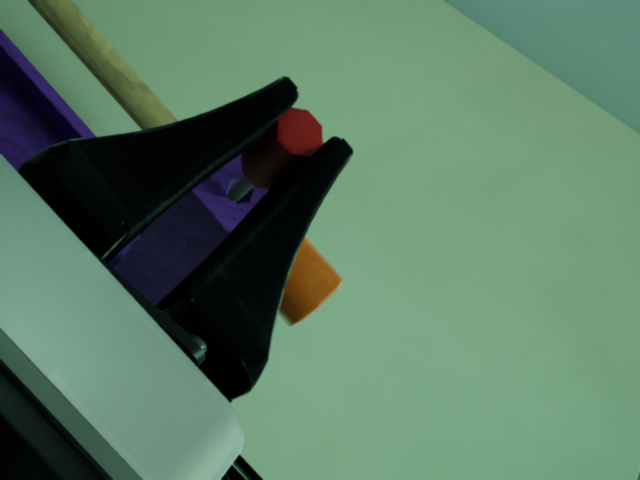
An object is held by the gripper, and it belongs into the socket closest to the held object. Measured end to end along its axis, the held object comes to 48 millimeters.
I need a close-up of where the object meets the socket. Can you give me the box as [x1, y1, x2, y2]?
[190, 140, 300, 250]
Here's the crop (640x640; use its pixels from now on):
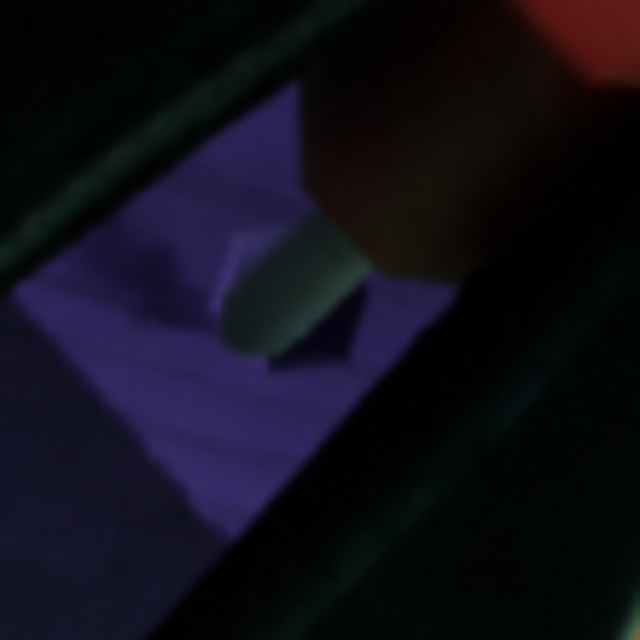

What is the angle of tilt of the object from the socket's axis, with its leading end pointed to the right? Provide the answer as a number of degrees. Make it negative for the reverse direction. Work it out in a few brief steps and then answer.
Leading end at [239, 336]
30 mm back along its center line: [477, 107]
If it were straight, that would be at [431, 147]
The difference has a component of 47.0 px to the right
At about 21.8 px/mm, that's 47.0 / 21.8 = 2.2 mm
Its rear end leans asin(2.2 / 30) = 4° that way, so its leading end points to the left
Final answer: -4

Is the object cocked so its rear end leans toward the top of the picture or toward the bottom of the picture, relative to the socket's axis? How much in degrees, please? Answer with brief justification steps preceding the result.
Leading end at [239, 336]
30 mm back along its center line: [477, 107]
If it were straight, that would be at [431, 147]
The difference has a component of 46.1 px toward the top of the picture
At about 21.54 px/mm, that's 46.1 / 21.54 = 2.1 mm
Its rear end leans asin(2.1 / 30) = 4° that way, so its leading end points toward the bottom of the picture
Final answer: Up, 4°

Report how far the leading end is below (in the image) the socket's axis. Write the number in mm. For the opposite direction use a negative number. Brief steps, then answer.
Leading end at [239, 336], socket at [291, 296]
Gap along the axis ≈ 1.9 mm
Pushed straight in, it lands at [228, 347]
Its miss has a component of 57.2 px toward the bottom of the picture
Scale that way ≈ 19.6 px/mm
Offset = 57.2 / 19.6 = 2.9 mm
Final answer: 2.9
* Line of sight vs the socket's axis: 24°
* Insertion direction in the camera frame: [-0.36, 0.24, 0.90]
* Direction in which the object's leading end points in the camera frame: [-0.42, 0.30, 0.85]
